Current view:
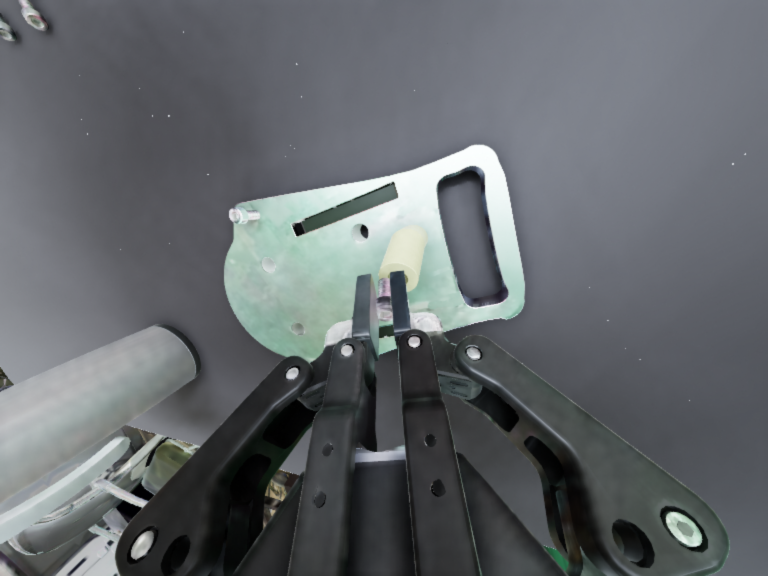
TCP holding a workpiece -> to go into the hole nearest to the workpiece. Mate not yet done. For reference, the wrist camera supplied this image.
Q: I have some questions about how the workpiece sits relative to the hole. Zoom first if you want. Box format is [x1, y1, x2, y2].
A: [340, 240, 440, 340]
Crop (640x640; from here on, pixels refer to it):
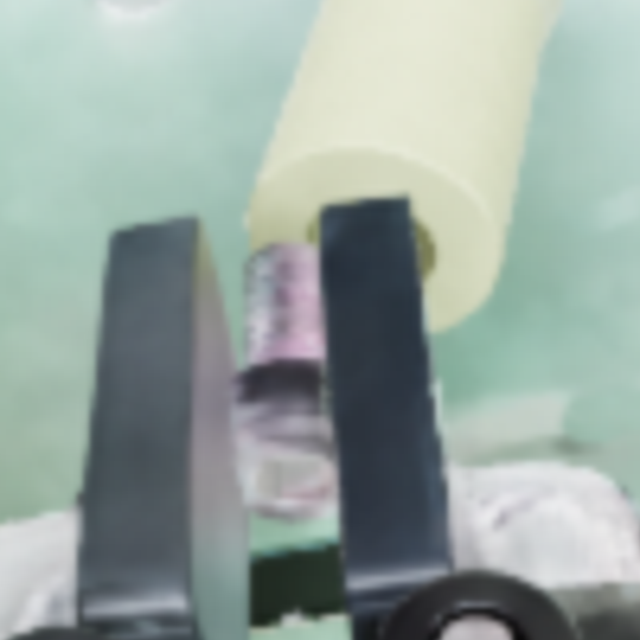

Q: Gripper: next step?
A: Swing the workpiece's back end 13.8 degrees left and 4.1 degrees away from the camera, pivoting on its leading end. Shift the workpiece 6.4 mm right and 4.0 mm toward the camera. Then slide it straight in.
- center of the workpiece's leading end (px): (288, 273)
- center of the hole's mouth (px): (370, 248)
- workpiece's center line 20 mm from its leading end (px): (294, 444)
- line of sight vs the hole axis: 44.3 degrees
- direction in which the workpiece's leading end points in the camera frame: [-0.02, -0.70, 0.71]
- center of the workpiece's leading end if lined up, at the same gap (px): (366, 264)
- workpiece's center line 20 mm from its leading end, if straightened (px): (233, 443)
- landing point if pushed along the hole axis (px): (293, 257)
